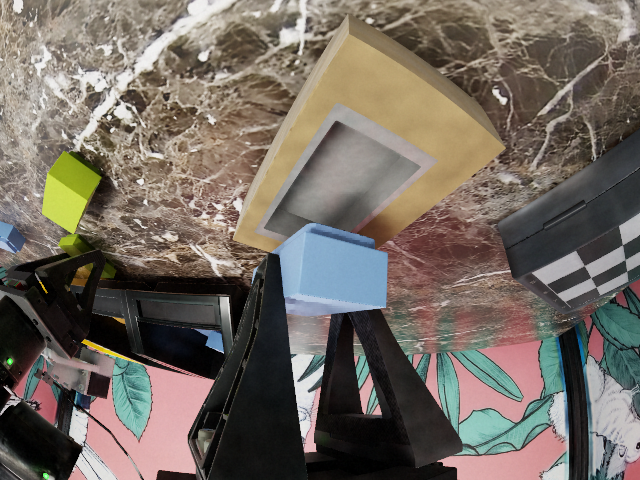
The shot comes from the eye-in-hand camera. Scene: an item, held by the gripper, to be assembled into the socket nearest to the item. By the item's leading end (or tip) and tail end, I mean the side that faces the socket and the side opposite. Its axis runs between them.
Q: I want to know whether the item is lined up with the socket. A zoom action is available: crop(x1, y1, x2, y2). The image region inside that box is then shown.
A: crop(140, 40, 470, 370)
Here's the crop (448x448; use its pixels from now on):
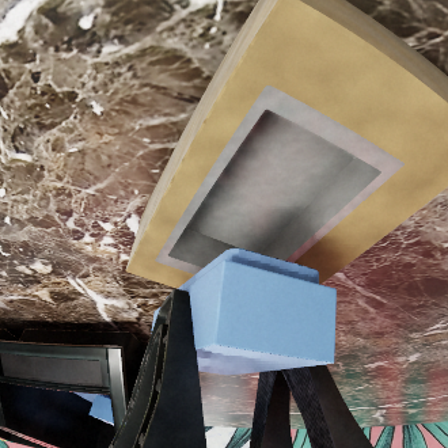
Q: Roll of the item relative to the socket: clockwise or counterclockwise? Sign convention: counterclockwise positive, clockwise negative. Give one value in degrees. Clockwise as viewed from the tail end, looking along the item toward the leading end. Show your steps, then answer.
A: Across its leading end, its midline runs from (190, 277) to (268, 295)
Matched to the socket, that would run from (190, 277) to (268, 295)
So it's rolled about 0°
=> 0
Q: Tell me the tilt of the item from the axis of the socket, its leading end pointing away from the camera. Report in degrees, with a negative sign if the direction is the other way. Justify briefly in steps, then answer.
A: Leading end at (231, 287)
20 mm back along its center line: (224, 351)
If it were straight, that would be at (224, 347)
The difference has a component of 6.3 px farther from the camera
At about 1.32 px/mm, that's 6.3 / 1.32 = 4.8 mm
Its tail end leans asin(4.8 / 20) = 14° that way, so its leading end points closer to the camera
=> -14
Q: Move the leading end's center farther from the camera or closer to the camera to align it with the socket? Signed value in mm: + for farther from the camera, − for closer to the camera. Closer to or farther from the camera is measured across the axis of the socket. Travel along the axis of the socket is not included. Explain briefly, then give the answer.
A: Leading end at (231, 287), socket at (260, 218)
Gap along the axis ≈ 13.2 mm
Pushed straight in, it lands at (234, 252)
Its miss has a component of 36.0 px farther from the camera
Scale that way ≈ 2.05 px/mm
Offset = 36.0 / 2.05 = 17.6 mm
=> -17.6
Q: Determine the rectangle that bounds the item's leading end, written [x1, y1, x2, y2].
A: [164, 244, 324, 312]
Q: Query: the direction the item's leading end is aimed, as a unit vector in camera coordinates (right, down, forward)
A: [0.09, -0.94, 0.34]
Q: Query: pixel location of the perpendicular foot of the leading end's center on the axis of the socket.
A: (257, 255)
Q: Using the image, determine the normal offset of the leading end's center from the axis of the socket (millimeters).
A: 18.8
